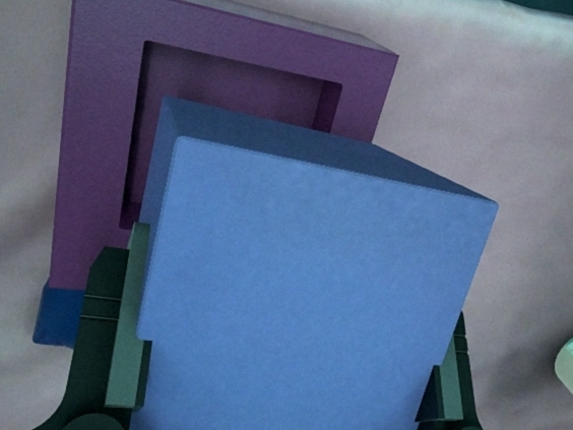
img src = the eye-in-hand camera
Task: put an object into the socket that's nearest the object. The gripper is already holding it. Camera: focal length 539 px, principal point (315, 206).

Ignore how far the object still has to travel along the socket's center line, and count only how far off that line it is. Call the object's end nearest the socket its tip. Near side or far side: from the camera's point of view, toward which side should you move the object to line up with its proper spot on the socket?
Near side
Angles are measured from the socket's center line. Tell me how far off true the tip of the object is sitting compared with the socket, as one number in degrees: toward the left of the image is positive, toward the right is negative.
5°
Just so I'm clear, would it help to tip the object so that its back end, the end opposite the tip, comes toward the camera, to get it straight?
No
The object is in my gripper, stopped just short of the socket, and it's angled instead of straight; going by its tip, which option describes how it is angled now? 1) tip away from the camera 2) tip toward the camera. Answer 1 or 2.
1
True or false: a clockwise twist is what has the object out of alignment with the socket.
True
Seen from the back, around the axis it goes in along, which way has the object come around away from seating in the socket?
Clockwise
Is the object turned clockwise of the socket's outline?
Yes.
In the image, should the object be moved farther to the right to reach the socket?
No
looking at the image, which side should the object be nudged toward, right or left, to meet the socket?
left
